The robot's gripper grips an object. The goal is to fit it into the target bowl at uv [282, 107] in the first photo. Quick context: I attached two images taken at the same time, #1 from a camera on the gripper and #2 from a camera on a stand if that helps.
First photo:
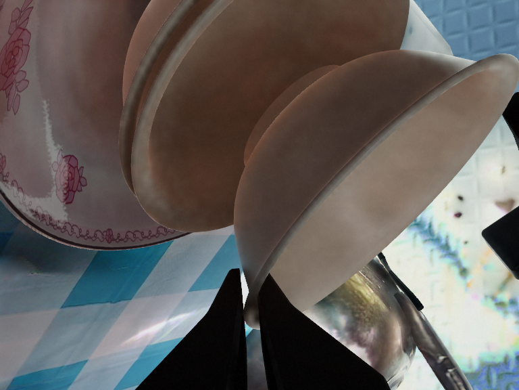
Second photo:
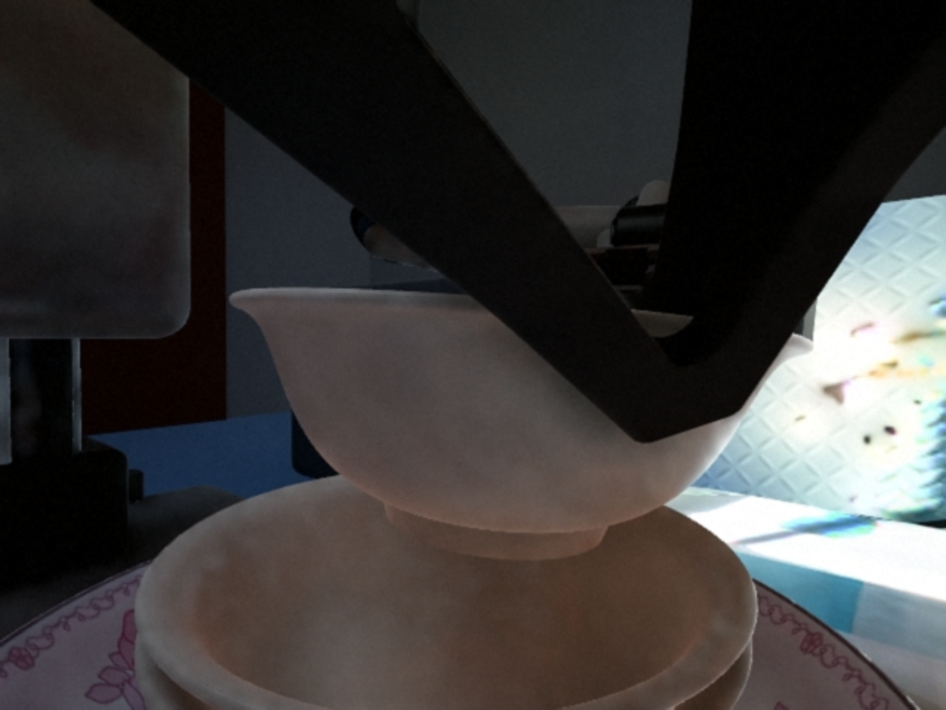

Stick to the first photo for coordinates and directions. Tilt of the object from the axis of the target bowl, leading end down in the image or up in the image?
Up
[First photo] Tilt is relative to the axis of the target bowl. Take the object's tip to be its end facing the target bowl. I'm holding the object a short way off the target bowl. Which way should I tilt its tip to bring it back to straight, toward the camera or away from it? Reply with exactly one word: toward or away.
away
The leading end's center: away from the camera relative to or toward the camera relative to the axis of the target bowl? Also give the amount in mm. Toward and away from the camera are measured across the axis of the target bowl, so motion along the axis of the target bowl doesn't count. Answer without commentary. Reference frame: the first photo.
Away, 11 mm
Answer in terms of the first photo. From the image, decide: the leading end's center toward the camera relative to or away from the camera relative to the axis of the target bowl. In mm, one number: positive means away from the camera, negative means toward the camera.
11
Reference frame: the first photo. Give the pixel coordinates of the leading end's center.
[297, 122]
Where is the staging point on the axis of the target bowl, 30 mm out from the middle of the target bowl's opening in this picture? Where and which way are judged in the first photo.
[345, 163]
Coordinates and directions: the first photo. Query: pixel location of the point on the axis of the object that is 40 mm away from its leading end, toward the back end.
[378, 200]
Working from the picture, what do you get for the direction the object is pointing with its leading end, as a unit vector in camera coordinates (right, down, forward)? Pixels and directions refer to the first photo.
[-0.63, -0.68, 0.37]
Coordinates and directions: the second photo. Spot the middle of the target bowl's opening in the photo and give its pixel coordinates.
[455, 536]
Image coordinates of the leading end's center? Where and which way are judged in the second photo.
[493, 516]
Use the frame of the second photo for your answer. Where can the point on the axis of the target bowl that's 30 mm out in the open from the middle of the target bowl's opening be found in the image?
[456, 396]
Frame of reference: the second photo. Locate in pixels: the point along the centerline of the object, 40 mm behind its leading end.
[509, 340]
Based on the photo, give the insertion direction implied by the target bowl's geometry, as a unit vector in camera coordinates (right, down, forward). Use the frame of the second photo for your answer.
[-0.01, 1.00, 0.03]
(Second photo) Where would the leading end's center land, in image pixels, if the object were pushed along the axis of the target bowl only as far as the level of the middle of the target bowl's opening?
[493, 526]
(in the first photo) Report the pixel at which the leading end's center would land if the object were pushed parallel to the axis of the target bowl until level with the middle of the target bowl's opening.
[293, 118]
